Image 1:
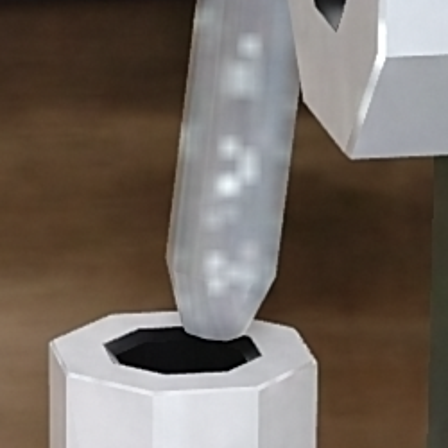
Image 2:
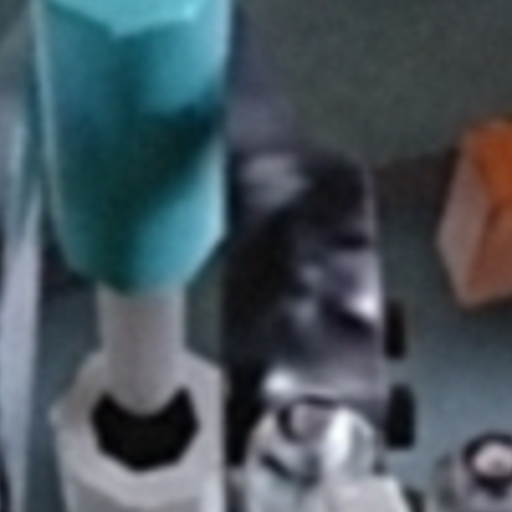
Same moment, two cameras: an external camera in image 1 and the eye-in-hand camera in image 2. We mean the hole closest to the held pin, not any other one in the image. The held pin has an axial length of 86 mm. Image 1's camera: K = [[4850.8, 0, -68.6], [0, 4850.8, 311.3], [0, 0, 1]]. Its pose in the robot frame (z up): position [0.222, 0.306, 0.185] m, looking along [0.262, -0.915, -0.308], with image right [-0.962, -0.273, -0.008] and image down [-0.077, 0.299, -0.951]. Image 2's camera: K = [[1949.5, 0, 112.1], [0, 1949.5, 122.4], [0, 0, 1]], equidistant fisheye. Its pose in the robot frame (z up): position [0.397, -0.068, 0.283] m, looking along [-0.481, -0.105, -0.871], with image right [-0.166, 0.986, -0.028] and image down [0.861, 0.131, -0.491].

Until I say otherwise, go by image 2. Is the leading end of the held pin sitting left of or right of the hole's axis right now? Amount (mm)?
0.1 mm left
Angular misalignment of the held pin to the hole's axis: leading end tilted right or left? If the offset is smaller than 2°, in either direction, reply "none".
none
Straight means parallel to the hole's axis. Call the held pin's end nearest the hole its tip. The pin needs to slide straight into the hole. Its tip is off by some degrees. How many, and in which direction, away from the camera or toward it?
6 degrees, toward the camera.
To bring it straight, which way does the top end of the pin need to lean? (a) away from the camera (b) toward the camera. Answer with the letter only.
b
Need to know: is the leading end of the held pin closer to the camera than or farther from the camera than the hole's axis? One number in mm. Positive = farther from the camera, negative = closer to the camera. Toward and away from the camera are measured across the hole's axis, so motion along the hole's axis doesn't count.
2.6
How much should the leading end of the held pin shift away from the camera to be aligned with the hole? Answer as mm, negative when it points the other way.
-2.6
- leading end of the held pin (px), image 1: x=212, y=332
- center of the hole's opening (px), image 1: x=182, y=349
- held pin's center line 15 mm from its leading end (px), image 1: x=232, y=167
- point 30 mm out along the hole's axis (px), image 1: x=185, y=15
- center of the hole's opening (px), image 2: x=145, y=422
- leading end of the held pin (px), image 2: x=143, y=398
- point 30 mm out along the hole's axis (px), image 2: x=141, y=328
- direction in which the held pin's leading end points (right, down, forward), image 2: [0.03, 0.58, 0.81]
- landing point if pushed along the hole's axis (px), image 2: x=143, y=403
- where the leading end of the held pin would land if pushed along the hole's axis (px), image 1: x=212, y=350
